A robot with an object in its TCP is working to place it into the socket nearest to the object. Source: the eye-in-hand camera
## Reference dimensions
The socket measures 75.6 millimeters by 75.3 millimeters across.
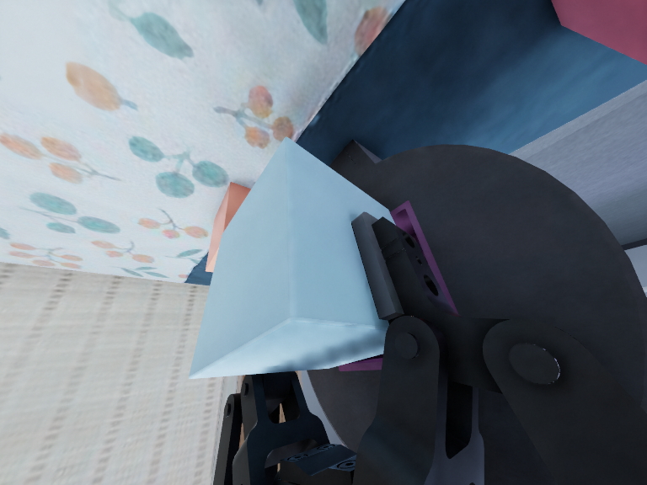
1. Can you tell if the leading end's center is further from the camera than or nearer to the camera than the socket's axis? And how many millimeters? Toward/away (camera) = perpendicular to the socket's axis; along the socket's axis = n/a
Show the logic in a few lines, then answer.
Leading end at (359, 287), socket at (372, 290)
Gap along the axis ≈ 11.7 mm
Pushed straight in, it lands at (372, 289)
Its miss has a component of 0.6 px nearer to the camera
Scale that way ≈ 1.3 px/mm
Offset = 0.6 / 1.3 = 0.5 mm
Answer: Nearer, 0.5 mm
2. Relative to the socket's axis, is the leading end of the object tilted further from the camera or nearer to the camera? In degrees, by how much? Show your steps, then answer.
If it were straight, the object would be seen about 43° from end-on
It's seen about 41° from end-on
Its rear end leans 43 - 41 = 2° nearer to the camera, so its leading end points further from the camera
Answer: Further, 2°
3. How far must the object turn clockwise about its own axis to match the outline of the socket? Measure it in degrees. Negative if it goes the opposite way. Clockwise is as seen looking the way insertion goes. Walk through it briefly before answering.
Across its leading end, its midline runs from (347, 240) to (377, 355)
Matched to the socket, that would run from (351, 237) to (370, 356)
So it's rolled about 7° anticlockwise
Answer: +7
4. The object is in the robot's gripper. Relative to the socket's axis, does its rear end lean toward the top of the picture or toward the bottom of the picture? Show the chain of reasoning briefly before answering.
Leading end at (359, 287)
50 mm back along its center line: (284, 266)
If it were straight, that would be at (280, 277)
The difference has a component of 11.6 px toward the top of the picture
At about 2.32 px/mm, that's 11.6 / 2.32 = 5.0 mm
Its rear end leans asin(5.0 / 50) = 6° that way, so its leading end points toward the bottom of the picture
Answer: Up
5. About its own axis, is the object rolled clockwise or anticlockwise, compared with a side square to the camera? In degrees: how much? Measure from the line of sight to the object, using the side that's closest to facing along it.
Anticlockwise, 36°
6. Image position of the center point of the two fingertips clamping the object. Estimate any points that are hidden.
(314, 267)
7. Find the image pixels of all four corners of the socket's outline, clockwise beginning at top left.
(327, 259), (405, 207), (466, 355), (341, 364)
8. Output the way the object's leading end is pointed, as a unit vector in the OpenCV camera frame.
[0.76, 0.31, 0.57]
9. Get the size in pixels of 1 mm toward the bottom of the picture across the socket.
1.7
